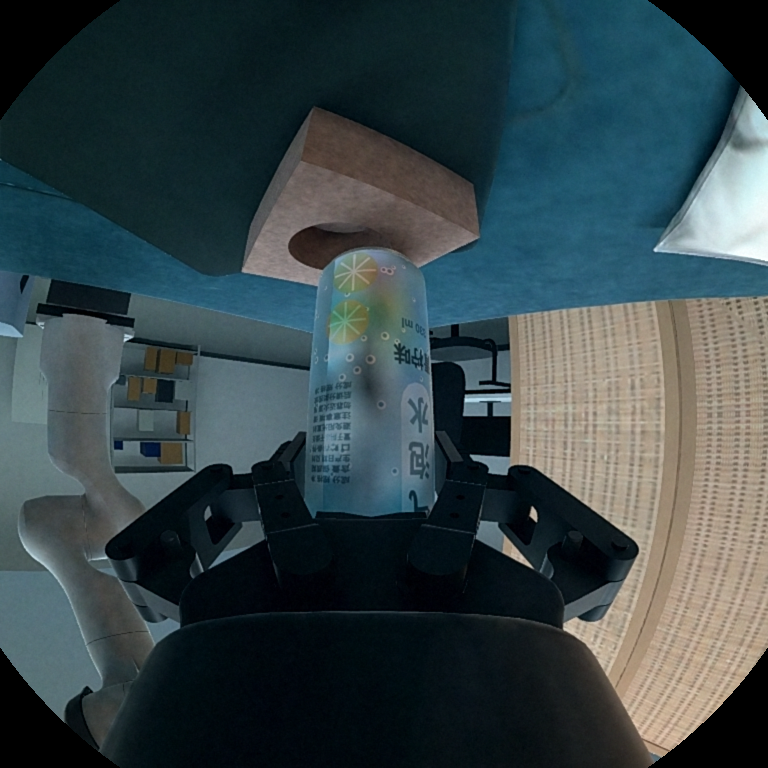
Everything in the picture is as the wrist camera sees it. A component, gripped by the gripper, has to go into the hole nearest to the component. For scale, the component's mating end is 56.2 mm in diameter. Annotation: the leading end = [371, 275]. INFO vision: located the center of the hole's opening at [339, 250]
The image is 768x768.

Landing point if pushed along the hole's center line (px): [372, 251]
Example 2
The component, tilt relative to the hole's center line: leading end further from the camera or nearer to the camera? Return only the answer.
Further
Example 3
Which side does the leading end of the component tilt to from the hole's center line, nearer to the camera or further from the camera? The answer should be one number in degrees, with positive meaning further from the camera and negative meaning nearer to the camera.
11.7
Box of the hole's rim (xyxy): [288, 222, 391, 272]
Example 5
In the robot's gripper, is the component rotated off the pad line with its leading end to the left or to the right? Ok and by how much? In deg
0.5° right
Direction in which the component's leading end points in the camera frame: [0.00, -0.96, 0.29]
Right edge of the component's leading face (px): [417, 278]
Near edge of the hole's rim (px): [338, 222]
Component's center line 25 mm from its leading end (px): [370, 315]
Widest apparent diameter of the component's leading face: 91 px
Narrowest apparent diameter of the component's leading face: 53 px
